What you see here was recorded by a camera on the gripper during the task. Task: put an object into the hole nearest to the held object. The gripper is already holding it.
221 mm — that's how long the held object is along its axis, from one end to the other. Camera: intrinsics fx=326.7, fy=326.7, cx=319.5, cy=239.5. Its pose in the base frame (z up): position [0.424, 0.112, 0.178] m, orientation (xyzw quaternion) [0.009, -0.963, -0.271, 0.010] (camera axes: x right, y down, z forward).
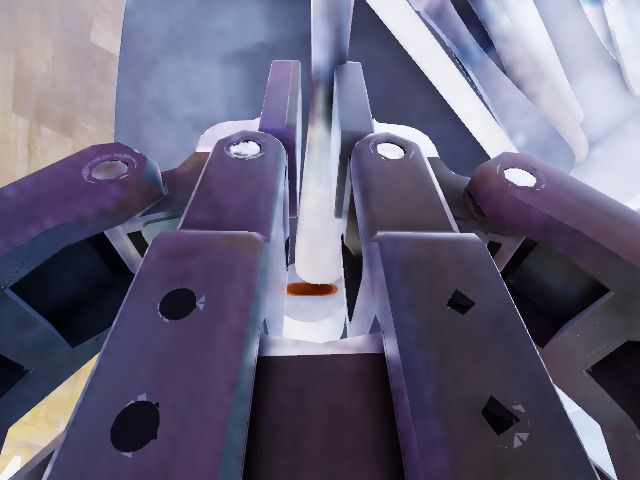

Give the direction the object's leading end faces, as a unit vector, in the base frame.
[0.00, 0.97, -0.24]
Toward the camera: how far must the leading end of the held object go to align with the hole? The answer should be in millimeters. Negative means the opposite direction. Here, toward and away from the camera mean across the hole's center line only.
-5
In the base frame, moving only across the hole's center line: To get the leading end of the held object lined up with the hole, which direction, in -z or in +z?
-z
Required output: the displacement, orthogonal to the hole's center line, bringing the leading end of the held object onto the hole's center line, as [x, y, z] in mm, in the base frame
[4.3, -1.2, -4.9]
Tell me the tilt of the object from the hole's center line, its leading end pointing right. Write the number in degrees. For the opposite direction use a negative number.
0
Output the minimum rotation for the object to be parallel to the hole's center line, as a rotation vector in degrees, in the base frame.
[0, 0, 0]
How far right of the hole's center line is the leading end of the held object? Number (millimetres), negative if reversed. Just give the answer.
4
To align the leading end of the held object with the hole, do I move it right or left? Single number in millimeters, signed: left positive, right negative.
4
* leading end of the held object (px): (319, 282)
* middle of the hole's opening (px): (309, 289)
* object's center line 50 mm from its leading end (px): (323, 191)
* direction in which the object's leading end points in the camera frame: [-0.03, 0.70, 0.71]
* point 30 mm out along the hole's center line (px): (310, 245)
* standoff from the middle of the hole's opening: 12 mm
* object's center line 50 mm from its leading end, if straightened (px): (323, 191)
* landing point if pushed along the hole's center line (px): (319, 297)
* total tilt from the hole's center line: 0 degrees
